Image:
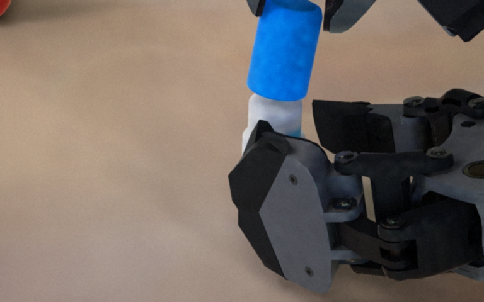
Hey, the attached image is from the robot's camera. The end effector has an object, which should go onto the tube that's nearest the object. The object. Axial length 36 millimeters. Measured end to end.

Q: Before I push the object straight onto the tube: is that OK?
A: No. Tilt the object's rear end 8° to the left and 8° toward the viewer, pivoting on its leading end. Then guide it straight on.
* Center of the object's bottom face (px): (276, 88)
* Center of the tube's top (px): (275, 100)
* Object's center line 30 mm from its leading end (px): (290, 17)
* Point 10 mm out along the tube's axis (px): (276, 79)

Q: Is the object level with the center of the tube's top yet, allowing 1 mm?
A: No
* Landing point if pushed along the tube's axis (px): (275, 101)
